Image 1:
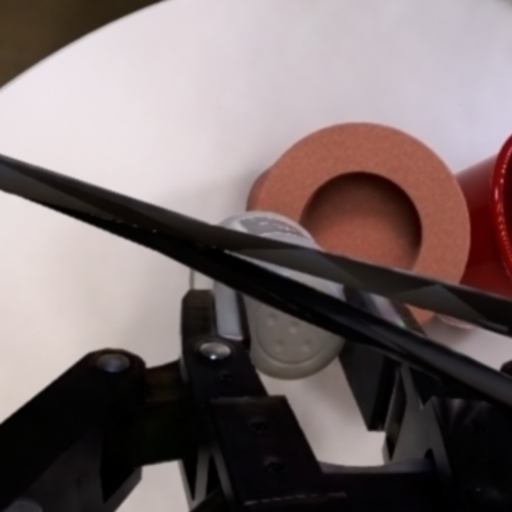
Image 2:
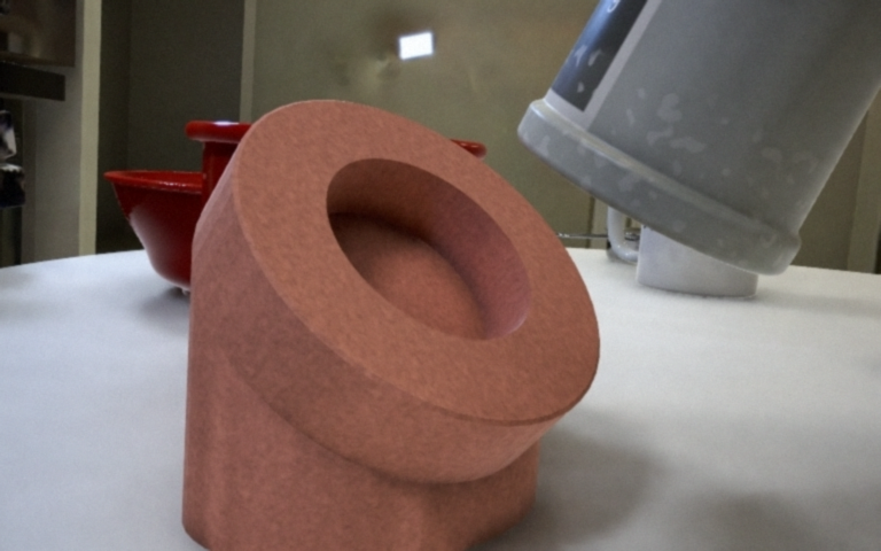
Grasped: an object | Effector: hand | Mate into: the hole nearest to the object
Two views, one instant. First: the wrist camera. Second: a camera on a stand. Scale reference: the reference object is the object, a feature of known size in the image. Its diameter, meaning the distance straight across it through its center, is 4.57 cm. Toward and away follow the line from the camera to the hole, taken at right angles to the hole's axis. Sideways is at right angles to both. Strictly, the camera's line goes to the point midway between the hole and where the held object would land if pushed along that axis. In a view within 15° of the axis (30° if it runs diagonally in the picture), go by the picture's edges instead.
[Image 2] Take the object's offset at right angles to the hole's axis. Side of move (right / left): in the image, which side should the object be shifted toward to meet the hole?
Left
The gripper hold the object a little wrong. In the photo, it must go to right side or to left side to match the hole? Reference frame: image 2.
Left side
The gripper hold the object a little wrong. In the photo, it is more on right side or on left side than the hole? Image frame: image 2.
Right side
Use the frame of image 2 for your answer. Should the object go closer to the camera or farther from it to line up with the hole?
Farther
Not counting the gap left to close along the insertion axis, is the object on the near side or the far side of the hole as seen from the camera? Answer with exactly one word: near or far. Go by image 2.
near
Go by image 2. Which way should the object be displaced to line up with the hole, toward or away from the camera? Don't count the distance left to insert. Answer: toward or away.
away
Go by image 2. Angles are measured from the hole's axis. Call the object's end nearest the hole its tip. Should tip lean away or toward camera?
away
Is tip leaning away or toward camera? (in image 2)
toward
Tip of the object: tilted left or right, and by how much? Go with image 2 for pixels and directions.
Right by 13°
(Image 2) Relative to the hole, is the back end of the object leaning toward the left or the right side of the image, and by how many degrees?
Toward the left side, 13 degrees
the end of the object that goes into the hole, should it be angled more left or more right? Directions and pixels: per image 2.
left
